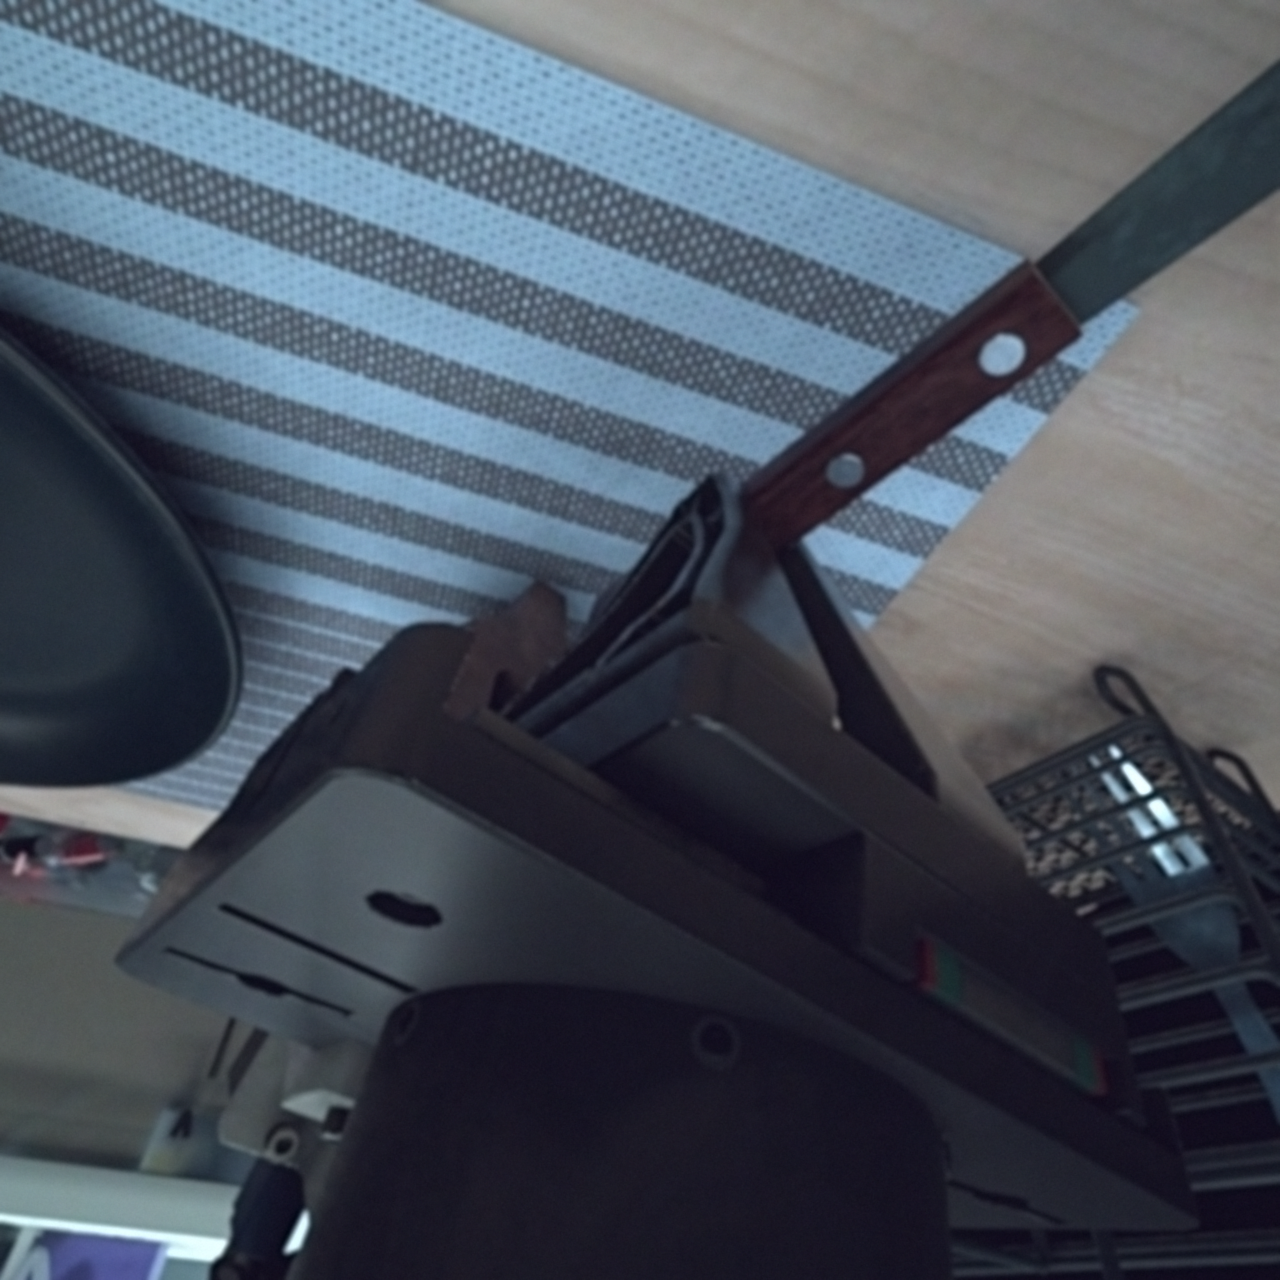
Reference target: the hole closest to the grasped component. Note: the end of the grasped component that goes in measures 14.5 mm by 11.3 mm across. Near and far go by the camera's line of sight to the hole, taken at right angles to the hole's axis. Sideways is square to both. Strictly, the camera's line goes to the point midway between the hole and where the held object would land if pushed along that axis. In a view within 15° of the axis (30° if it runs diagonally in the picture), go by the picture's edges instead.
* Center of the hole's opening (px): [527, 710]
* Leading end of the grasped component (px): [612, 631]
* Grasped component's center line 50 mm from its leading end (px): [788, 497]
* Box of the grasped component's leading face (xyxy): [583, 600, 638, 661]
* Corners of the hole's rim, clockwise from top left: [498, 664], [566, 700], [556, 757], [484, 721]
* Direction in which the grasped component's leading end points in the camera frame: [-0.64, 0.46, 0.62]
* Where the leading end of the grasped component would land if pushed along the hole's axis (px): [526, 699]
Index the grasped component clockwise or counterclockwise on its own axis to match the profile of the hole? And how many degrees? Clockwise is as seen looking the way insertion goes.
Counterclockwise, 7°
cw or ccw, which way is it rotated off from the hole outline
cw
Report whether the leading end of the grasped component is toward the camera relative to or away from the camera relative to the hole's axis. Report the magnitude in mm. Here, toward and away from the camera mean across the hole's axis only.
Away, 2.1 mm
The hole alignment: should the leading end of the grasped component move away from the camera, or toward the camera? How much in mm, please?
Toward, 2.1 mm
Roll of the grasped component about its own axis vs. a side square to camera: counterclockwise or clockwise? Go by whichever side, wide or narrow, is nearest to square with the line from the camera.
Counterclockwise
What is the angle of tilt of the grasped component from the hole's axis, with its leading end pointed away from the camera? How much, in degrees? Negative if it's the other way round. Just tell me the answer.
1
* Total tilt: 2°
